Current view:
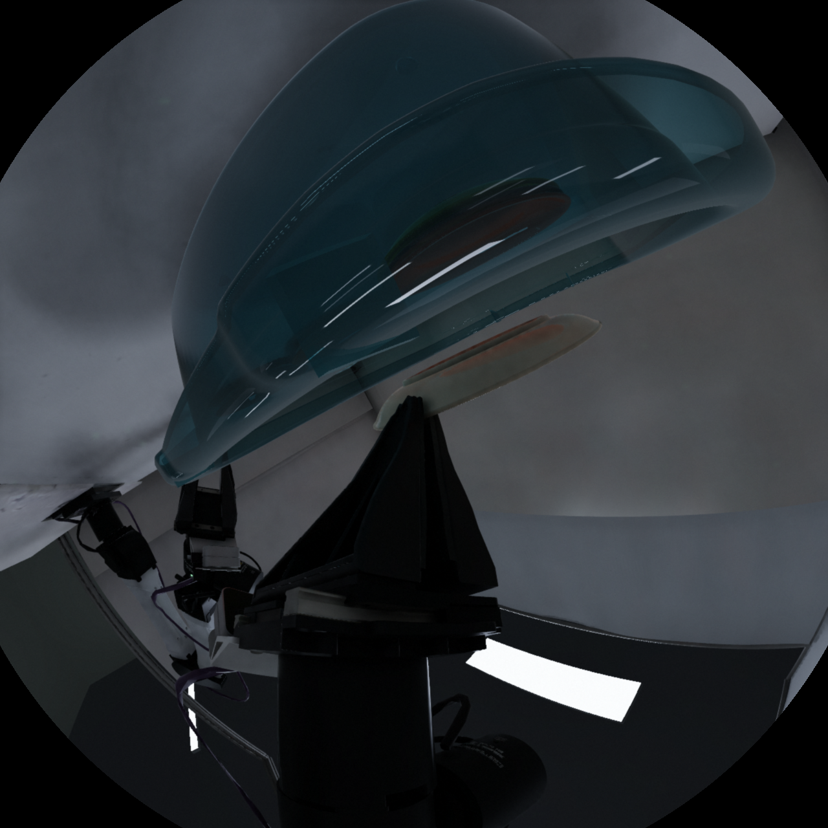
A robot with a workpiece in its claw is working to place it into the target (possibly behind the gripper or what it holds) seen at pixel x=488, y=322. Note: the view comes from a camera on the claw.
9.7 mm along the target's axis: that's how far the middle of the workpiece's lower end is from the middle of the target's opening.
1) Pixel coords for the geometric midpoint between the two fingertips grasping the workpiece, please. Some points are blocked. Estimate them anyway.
[401, 421]
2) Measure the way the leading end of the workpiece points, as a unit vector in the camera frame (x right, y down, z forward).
[-0.44, -0.89, -0.12]
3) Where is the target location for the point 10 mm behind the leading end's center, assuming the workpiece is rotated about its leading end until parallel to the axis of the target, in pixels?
[481, 361]
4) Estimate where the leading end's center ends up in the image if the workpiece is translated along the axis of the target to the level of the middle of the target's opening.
[466, 332]
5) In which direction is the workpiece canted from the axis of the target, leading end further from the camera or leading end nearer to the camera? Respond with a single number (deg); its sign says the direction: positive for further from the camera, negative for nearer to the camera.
1
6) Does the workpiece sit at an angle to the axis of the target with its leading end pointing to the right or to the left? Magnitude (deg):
1° right
